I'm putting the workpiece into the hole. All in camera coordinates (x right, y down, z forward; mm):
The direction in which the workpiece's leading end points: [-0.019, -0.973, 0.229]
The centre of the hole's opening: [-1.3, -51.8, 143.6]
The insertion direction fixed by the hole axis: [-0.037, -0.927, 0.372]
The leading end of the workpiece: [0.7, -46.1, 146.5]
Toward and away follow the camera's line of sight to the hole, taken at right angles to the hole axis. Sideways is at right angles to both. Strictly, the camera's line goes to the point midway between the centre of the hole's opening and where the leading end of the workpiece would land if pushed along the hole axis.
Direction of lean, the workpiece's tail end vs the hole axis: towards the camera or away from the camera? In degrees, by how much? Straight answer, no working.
9 degrees away
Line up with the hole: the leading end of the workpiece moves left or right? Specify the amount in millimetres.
1.7 mm left
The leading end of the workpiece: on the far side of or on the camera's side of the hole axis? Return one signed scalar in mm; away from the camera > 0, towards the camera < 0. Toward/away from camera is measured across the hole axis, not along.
4.9
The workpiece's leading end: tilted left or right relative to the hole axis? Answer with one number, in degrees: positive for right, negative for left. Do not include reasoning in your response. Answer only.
1
